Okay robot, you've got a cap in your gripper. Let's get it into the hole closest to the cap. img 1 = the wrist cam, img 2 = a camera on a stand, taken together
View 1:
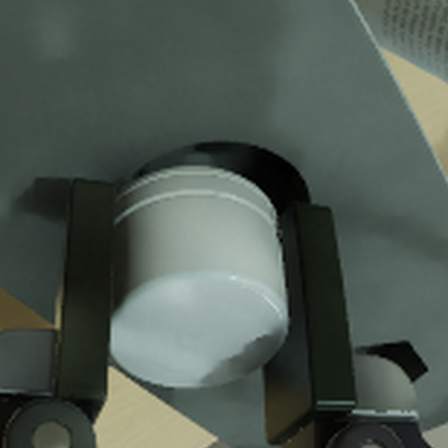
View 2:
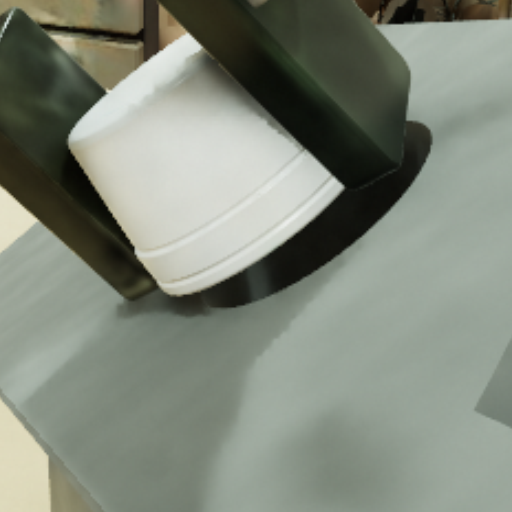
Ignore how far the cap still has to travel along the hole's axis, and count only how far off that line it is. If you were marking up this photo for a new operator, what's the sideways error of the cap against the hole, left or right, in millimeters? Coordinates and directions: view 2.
Left, 4.9 mm

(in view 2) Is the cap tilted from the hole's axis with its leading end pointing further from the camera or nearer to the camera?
nearer

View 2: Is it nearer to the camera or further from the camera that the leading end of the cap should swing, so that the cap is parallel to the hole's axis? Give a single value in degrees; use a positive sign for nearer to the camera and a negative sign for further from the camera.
-3

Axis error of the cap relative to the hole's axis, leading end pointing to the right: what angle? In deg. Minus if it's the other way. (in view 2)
-1
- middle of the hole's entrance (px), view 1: [212, 217]
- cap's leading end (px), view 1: [187, 236]
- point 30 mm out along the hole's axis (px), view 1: [230, 356]
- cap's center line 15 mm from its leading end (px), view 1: [193, 299]
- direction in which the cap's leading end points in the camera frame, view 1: [-0.04, -0.64, 0.77]
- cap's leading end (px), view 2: [266, 214]
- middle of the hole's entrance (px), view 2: [312, 211]
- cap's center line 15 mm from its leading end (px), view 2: [196, 122]
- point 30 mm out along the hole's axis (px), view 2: [170, 29]
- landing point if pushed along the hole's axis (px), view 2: [281, 233]
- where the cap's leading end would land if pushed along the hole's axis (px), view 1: [186, 223]
